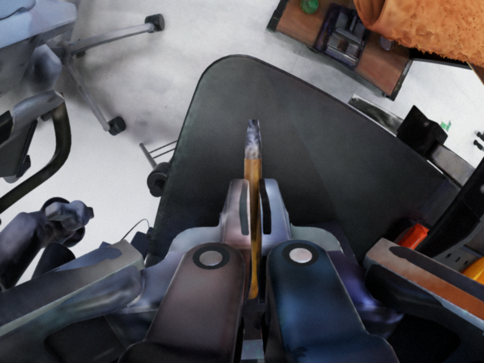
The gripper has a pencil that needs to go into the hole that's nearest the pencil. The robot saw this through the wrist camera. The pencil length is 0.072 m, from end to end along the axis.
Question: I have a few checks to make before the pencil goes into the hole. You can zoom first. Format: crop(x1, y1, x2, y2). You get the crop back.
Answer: crop(210, 230, 330, 350)
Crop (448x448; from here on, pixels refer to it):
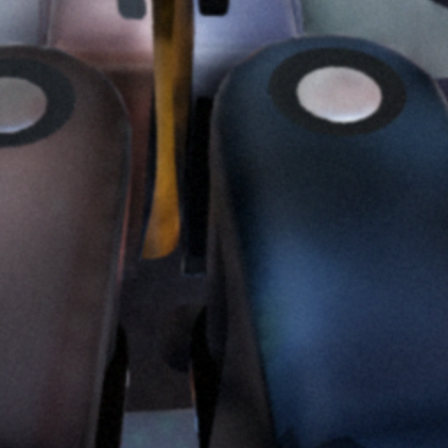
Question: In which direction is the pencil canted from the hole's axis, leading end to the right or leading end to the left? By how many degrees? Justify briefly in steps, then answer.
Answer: Leading end at (151, 245)
30 mm back along its center line: (156, 23)
If it were straight, that would be at (114, 68)
The difference has a component of 49.9 px to the right
At about 10.3 px/mm, that's 49.9 / 10.3 = 4.8 mm
Its back end leans asin(4.8 / 30) = 9° that way, so its leading end points to the left
So: Left, 9 degrees
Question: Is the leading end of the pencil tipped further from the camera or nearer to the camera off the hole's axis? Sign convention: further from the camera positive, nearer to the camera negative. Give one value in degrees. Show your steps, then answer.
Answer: If it were straight, the pencil would be seen about 35° from end-on
It's seen about 48° from end-on
Its back end leans 48 - 35 = 13° further from the camera, so its leading end points nearer to the camera
So: -13
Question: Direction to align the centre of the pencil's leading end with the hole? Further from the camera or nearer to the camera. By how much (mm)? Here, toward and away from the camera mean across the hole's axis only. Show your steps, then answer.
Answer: Leading end at (151, 245), hole at (197, 337)
Gap along the axis ≈ 9.3 mm
Pushed straight in, it lands at (160, 285)
Its miss has a component of 57.8 px further from the camera
Scale that way ≈ 6.82 px/mm
Offset = 57.8 / 6.82 = 8.5 mm
So: Nearer, 8.5 mm
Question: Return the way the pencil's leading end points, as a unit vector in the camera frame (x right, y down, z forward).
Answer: [0.00, 0.97, 0.26]
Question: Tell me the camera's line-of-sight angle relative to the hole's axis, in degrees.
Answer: 28 degrees
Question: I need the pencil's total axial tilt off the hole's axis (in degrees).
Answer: 15 degrees
